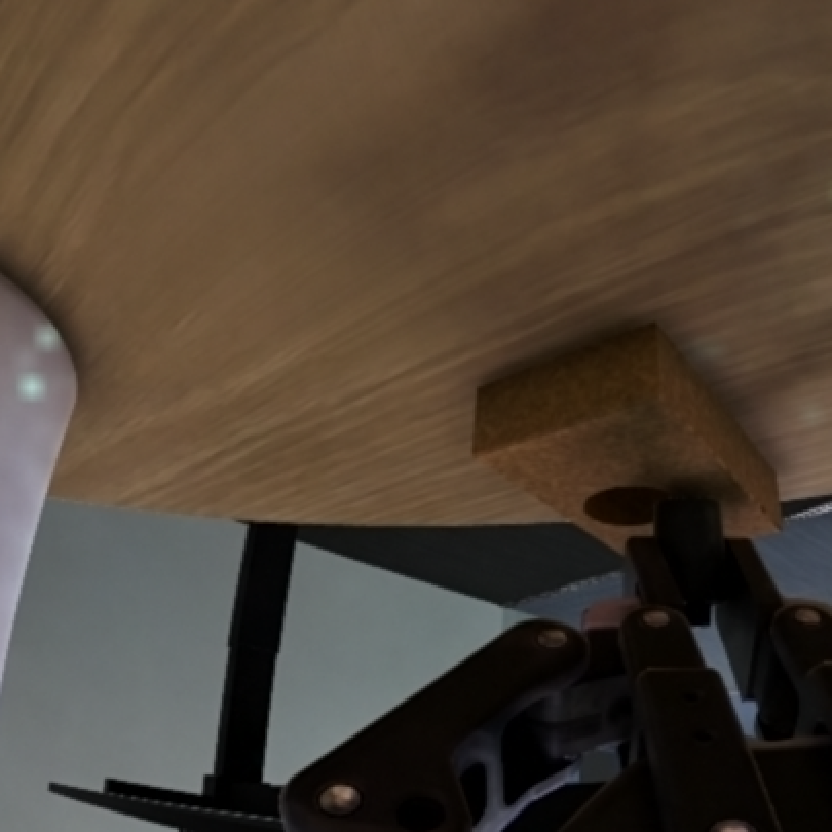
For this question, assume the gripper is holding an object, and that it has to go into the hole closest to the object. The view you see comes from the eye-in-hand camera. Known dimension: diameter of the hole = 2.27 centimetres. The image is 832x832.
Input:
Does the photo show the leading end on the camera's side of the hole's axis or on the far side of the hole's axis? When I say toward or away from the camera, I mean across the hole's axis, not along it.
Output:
Camera's side
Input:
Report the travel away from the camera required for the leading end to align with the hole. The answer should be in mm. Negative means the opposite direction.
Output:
+7.1
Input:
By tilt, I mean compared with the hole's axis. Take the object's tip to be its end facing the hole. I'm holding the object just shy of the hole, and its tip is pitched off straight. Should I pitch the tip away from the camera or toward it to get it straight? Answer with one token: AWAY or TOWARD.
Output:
AWAY
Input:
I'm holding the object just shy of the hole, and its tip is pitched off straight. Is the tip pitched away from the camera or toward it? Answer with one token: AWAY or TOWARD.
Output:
TOWARD
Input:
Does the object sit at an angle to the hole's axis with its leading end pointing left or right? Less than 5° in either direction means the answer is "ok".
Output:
ok
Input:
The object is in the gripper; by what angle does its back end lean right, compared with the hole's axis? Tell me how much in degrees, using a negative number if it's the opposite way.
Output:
-2
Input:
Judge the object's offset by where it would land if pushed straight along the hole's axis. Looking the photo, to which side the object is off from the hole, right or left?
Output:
Right
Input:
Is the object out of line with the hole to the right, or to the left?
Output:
right
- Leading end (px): (687, 503)
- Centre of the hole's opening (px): (630, 507)
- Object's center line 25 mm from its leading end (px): (689, 611)
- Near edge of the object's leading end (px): (688, 496)
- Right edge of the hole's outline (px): (677, 504)
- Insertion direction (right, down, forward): [0.02, -0.91, 0.41]
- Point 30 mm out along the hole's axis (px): (633, 626)
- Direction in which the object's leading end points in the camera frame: [0.01, -0.99, 0.17]
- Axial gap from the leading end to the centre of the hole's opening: 3.1 mm
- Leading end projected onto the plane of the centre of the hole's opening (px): (686, 491)
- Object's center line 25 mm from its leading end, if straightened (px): (693, 606)
